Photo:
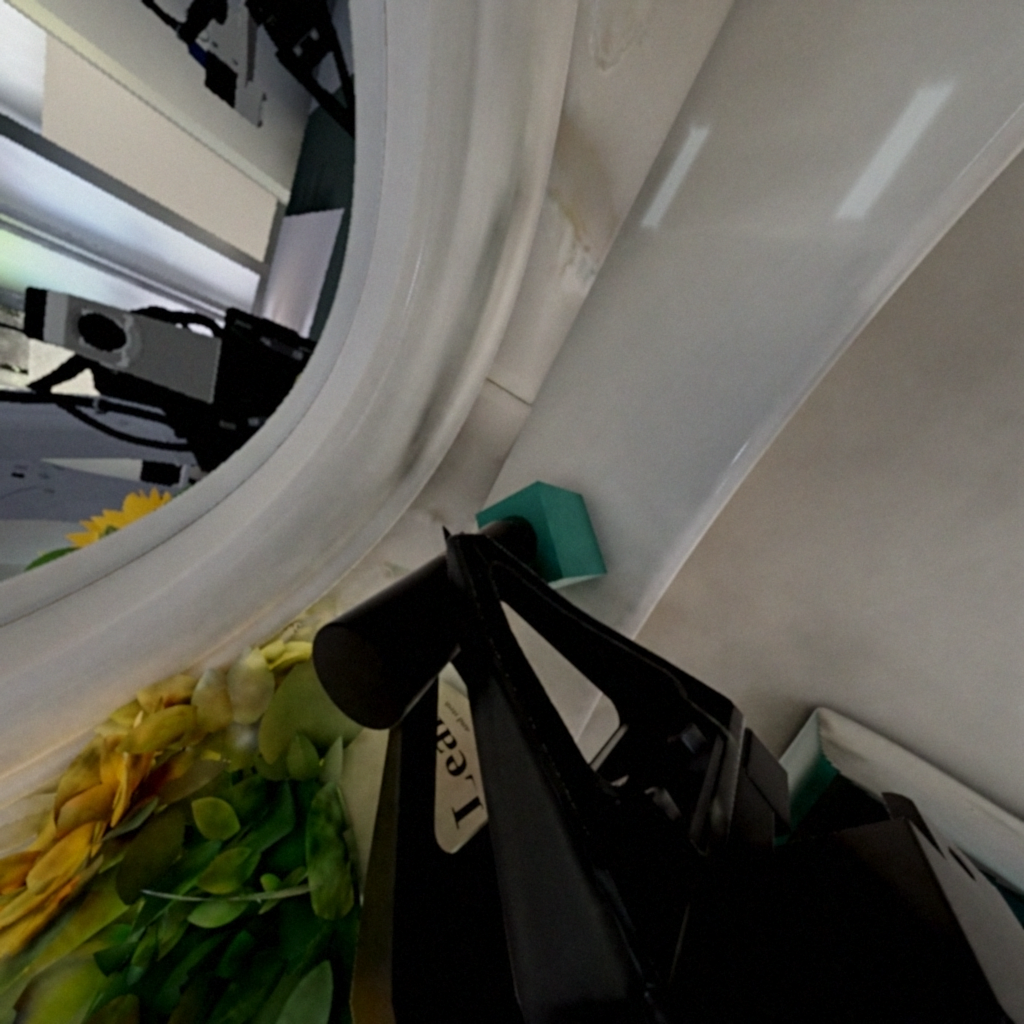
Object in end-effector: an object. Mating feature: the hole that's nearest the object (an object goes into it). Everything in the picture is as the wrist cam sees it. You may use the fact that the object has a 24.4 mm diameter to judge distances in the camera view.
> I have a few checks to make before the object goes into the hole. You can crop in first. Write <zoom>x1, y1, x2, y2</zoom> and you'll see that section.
<zoom>210, 340, 560, 690</zoom>
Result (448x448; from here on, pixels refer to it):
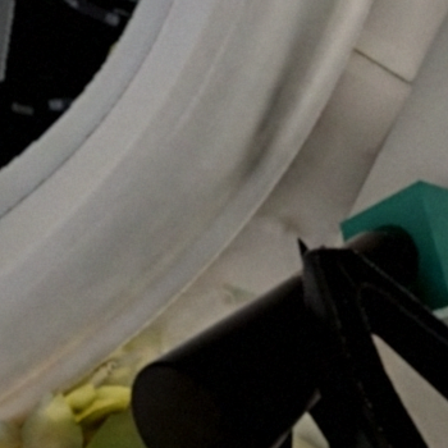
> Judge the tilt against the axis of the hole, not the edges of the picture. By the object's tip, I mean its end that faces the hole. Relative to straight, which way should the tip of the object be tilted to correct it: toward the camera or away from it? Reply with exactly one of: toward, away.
toward
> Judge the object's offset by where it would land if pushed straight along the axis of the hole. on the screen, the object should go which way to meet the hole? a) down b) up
b
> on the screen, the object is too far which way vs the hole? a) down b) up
a
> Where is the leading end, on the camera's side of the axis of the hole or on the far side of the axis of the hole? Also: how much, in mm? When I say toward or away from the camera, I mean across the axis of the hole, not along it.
camera's side, 0.8 mm
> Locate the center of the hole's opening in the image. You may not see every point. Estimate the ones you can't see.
[387, 261]
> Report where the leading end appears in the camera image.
[377, 267]
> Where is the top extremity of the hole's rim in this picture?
[388, 224]
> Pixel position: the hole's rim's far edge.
[360, 261]
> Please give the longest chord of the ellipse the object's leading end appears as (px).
77 px
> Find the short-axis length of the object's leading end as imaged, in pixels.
65 px
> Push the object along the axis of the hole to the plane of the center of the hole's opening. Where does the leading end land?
[389, 267]
